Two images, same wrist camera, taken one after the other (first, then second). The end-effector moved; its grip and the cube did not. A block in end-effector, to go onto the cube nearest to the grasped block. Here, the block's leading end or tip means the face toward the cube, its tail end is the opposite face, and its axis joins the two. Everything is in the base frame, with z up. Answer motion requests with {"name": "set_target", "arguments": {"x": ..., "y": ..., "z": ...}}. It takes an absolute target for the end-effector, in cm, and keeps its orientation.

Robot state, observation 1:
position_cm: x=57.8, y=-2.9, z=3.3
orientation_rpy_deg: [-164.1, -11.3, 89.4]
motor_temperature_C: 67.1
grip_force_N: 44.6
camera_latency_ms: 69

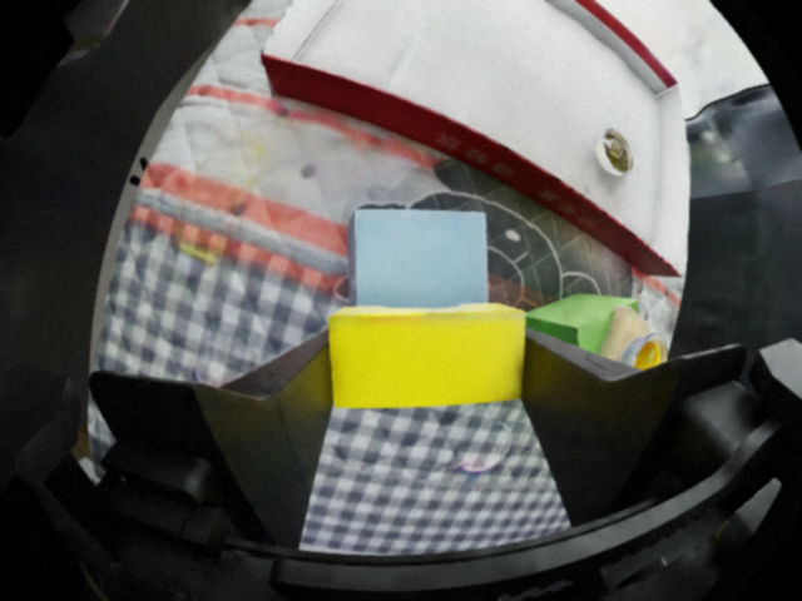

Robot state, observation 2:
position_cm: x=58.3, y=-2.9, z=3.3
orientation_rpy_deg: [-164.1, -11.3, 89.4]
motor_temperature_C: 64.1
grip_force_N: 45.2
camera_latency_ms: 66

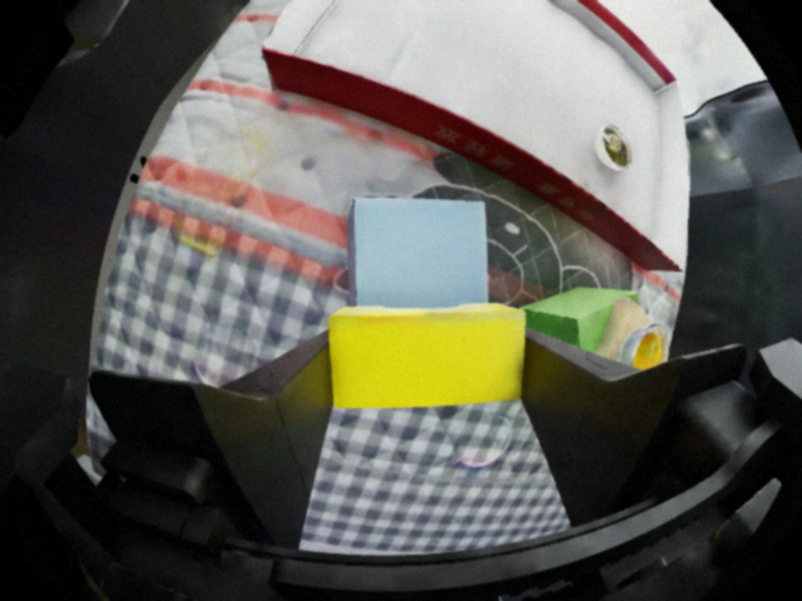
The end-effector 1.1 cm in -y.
{"name": "set_target", "arguments": {"x": 58.3, "y": -4.0, "z": 3.3}}
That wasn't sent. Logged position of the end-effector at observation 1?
x=57.8, y=-2.9, z=3.3
